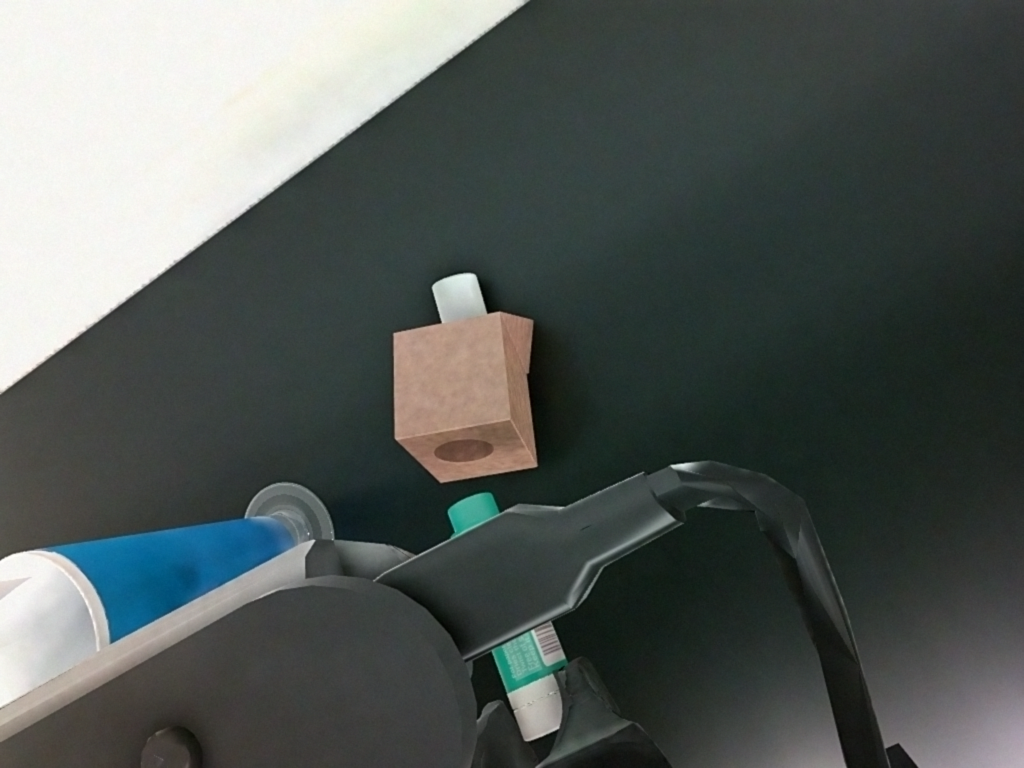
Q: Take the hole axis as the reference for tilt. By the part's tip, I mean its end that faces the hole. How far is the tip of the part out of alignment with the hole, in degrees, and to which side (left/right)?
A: 17 degrees, left
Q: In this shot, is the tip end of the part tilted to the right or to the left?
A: It's tilted to the left.
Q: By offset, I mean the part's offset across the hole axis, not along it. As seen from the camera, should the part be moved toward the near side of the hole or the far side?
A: far
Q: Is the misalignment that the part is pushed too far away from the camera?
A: No
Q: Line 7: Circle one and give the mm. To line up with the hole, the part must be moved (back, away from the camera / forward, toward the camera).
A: Back, away from the camera, 15.2 mm
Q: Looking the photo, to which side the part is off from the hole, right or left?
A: Right
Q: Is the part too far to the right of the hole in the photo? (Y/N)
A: Y
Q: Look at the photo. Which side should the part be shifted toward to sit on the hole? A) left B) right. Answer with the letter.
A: A
